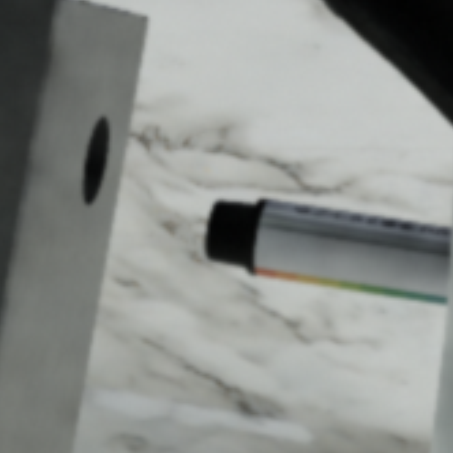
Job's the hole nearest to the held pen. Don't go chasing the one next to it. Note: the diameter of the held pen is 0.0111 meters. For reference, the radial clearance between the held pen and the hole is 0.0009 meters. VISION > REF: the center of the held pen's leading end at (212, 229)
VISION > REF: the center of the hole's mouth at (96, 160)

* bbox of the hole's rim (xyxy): [83, 116, 109, 205]
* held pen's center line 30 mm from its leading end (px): (419, 262)
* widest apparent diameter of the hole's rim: 90 px
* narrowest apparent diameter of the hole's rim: 21 px
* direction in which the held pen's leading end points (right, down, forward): [-0.96, -0.15, 0.25]
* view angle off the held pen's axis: 78°
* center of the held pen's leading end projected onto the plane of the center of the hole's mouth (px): (82, 206)

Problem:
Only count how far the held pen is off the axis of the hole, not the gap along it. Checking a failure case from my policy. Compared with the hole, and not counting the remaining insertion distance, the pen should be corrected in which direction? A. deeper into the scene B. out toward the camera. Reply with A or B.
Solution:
A

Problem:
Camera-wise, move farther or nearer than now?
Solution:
Farther

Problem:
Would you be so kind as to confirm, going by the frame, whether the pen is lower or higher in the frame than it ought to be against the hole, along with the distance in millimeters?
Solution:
Lower, 6.8 mm

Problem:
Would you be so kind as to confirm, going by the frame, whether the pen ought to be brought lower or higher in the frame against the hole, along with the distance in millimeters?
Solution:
Higher, 6.8 mm
